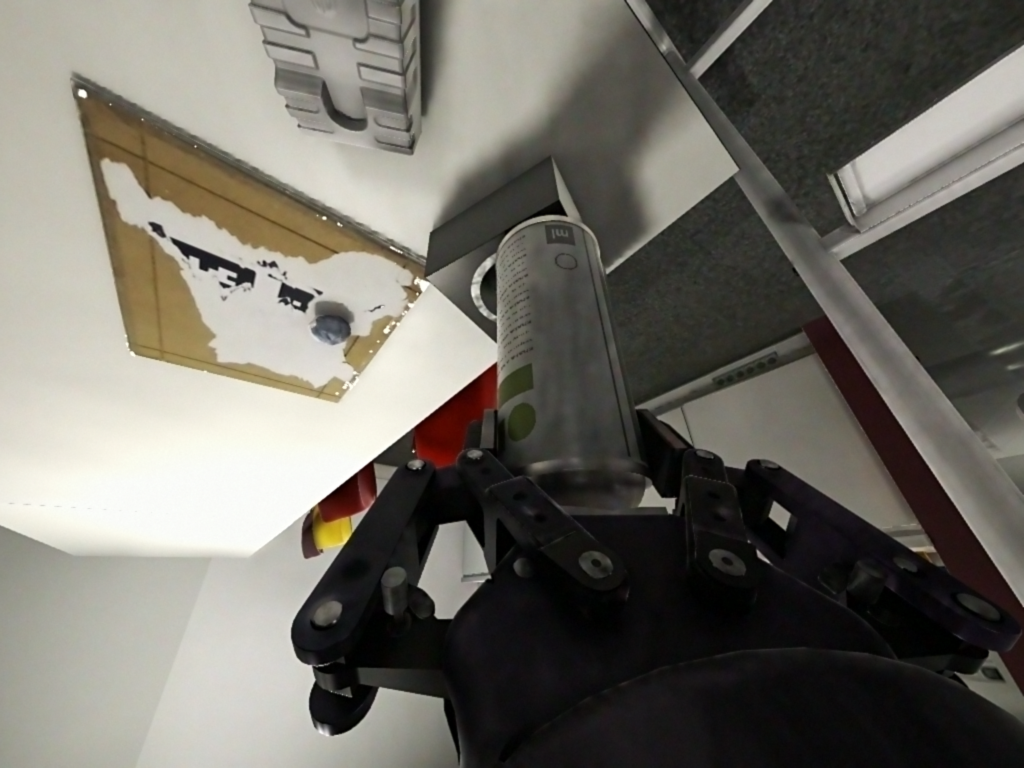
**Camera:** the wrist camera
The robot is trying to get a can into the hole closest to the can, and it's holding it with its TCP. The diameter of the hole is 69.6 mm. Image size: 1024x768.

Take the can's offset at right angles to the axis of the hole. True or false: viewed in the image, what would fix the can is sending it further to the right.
False
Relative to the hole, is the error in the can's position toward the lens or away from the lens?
Toward the lens
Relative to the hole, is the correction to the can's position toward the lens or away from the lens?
Away from the lens
